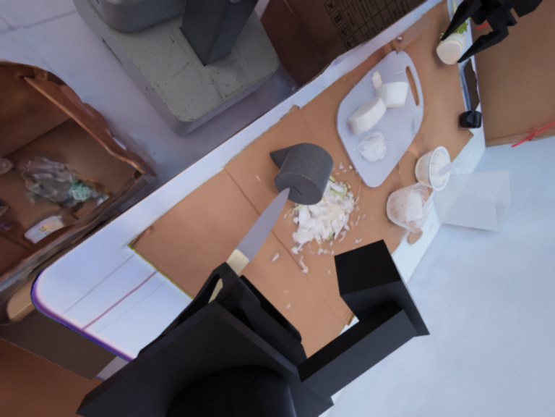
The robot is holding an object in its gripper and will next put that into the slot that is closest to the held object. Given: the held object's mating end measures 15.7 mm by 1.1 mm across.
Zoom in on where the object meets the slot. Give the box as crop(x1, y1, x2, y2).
crop(240, 150, 340, 250)
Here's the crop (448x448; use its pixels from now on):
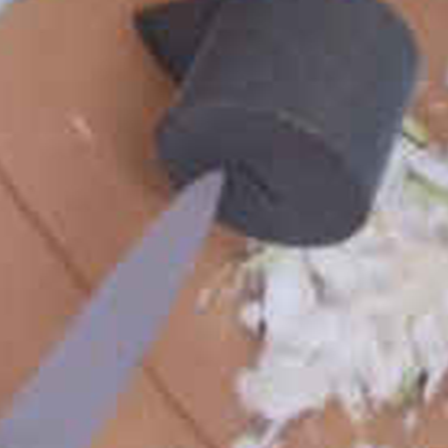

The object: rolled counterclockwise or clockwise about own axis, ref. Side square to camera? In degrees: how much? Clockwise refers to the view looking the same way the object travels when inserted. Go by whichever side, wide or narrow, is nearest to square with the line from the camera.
28 deg clockwise

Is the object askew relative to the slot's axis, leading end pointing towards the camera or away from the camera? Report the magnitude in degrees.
6 deg away

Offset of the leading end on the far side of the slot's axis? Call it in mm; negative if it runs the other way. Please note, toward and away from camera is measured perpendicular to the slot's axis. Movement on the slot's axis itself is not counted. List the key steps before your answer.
Leading end at (221, 171), slot at (258, 181)
Gap along the axis ≈ 3.4 mm
Pushed straight in, it lands at (226, 162)
Its miss has a component of 4.3 px towards the camera
Scale that way ≈ 1.96 px/mm
Offset = 4.3 / 1.96 = 2.2 mm
So: -2.2

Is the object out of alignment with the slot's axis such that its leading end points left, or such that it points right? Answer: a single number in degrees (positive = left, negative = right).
-7
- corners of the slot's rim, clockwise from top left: (238, 163), (242, 162), (278, 199), (273, 200)
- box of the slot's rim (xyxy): [238, 162, 278, 200]
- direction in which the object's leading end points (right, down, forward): [0.48, -0.71, 0.52]
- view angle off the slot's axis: 57 deg
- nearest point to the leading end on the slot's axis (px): (254, 191)
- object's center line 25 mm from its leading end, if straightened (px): (187, 244)
